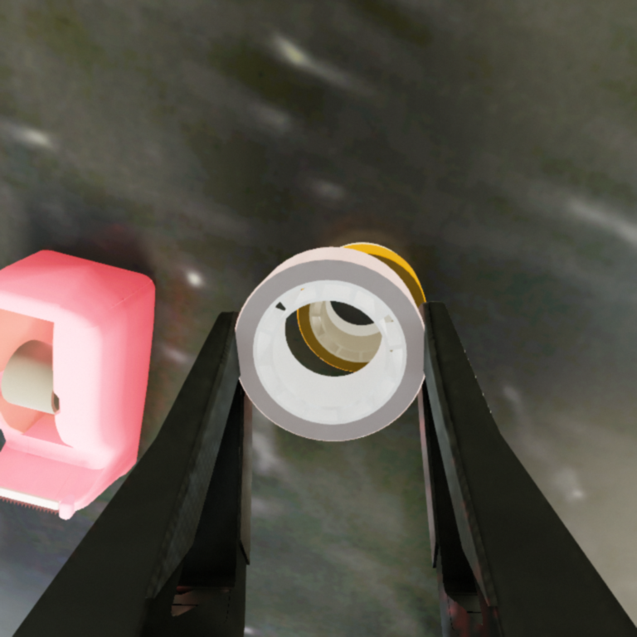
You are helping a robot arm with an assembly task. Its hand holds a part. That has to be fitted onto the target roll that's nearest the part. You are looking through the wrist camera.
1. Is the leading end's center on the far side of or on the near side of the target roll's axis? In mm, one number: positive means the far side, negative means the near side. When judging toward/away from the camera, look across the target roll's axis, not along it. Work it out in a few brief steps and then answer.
Leading end at (333, 331), target roll at (361, 315)
Gap along the axis ≈ 31.6 mm
Pushed straight on, it lands at (339, 293)
Its miss has a component of 20.6 px to the near side
Scale that way ≈ 2.88 px/mm
Offset = 20.6 / 2.88 = 7.2 mm
Answer: -7.2
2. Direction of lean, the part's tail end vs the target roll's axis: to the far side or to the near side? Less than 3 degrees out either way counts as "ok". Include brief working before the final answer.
Leading end at (333, 331)
10 mm back along its center line: (330, 344)
If it were straight, that would be at (330, 348)
The difference has a component of 3.3 px to the near side
At about 3.79 px/mm, that's 3.3 / 3.79 = 0.9 mm
Its tail end leans asin(0.9 / 10) = 5° that way, so its leading end points to the far side
Answer: Near side
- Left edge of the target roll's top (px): (296, 310)
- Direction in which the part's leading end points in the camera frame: [0.09, -0.29, 0.95]
